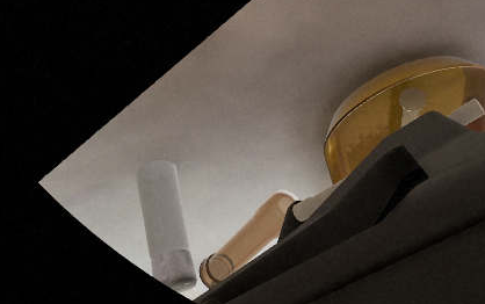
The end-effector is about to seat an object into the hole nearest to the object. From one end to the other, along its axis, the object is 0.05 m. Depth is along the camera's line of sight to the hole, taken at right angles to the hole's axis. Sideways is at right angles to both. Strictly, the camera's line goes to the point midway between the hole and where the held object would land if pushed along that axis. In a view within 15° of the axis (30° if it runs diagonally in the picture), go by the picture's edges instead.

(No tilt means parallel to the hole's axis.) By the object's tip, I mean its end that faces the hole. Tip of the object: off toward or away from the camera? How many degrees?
Toward, 14°
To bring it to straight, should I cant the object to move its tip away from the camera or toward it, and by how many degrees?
Tip away from the camera, 14°
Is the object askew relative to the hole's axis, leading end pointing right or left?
left
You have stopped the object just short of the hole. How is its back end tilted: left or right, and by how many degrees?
Right, 13°
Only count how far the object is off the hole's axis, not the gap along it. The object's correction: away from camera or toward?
Away from the camera.
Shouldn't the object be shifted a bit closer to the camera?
No
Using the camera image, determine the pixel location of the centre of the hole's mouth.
(286, 206)
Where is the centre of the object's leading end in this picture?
(297, 213)
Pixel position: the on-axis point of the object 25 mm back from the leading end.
(381, 164)
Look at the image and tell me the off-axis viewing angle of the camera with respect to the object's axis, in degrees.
59
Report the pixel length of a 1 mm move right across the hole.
4.1
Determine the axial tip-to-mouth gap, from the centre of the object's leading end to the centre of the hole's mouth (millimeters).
3.3
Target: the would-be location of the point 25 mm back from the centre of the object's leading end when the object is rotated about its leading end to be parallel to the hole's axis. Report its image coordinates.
(354, 154)
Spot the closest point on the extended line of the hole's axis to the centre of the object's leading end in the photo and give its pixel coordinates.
(293, 199)
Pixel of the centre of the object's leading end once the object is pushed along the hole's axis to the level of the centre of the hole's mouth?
(291, 220)
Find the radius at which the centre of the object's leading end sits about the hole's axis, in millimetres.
4.0
